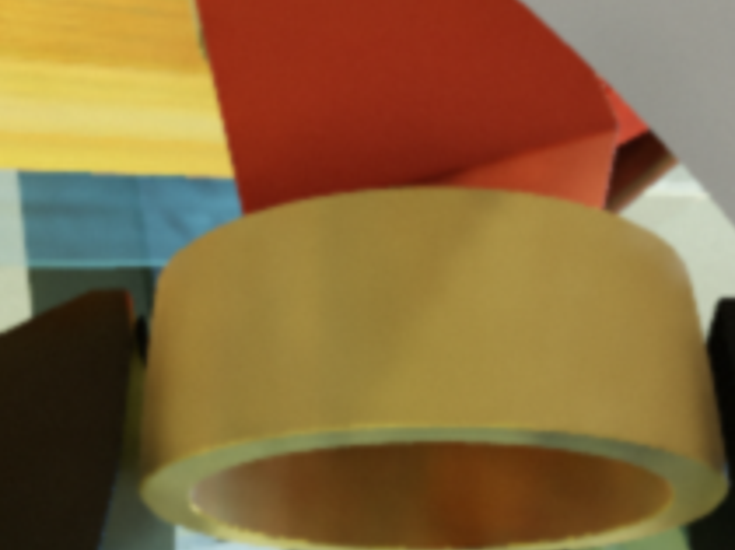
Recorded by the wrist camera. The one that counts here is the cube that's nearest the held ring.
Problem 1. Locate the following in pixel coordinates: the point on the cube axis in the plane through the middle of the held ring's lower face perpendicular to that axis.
(461, 313)
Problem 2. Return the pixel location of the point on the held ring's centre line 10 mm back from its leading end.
(424, 434)
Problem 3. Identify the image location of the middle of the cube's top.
(441, 253)
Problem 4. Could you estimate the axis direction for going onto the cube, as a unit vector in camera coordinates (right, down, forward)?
[-0.23, -0.79, 0.57]
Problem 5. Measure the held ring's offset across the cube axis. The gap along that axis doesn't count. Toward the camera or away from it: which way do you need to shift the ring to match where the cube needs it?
Away
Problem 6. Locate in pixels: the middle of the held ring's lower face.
(418, 302)
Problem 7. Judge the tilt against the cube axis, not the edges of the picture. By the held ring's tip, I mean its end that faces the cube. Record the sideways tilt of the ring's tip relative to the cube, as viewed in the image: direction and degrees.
Right, 14°
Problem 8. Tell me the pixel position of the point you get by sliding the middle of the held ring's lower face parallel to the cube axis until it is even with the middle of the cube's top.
(399, 238)
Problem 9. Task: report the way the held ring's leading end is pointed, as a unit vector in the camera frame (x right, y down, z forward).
[0.01, -0.82, 0.58]
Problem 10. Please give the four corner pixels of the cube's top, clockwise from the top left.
(243, 230), (625, 124), (595, 270), (296, 354)
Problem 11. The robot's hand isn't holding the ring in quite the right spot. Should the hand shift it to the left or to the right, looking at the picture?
It should shift it to the right.
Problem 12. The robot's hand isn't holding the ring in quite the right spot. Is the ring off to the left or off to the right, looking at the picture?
It's off to the left.
